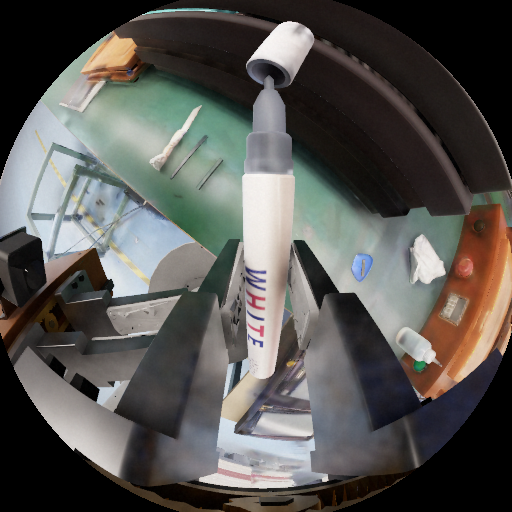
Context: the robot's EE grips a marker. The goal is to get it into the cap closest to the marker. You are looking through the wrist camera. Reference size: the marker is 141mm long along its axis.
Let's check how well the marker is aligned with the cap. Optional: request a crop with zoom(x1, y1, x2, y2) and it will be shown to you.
zoom(200, 30, 320, 150)
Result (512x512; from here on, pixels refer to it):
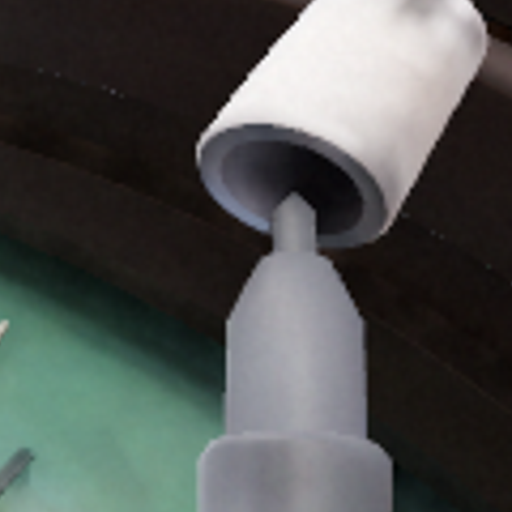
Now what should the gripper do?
Tilt the marker's tail end 24° to the left and 6° toward the viewer, pivoting on its leading end. Then push it straight in.
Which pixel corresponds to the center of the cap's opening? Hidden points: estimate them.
(291, 189)
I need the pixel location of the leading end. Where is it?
(294, 195)
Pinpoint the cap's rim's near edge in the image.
(315, 151)
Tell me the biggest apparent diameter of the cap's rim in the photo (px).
152 px
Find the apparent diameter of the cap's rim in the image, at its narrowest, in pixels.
84 px
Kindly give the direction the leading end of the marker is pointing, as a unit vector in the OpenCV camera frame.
[0.00, -0.89, -0.45]
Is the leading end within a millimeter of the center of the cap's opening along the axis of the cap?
yes
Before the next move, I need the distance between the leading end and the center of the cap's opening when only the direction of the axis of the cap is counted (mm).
0.3 mm
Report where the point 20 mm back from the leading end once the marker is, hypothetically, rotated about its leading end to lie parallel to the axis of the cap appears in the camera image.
(183, 392)
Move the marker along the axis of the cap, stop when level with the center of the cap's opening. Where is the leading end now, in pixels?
(296, 192)
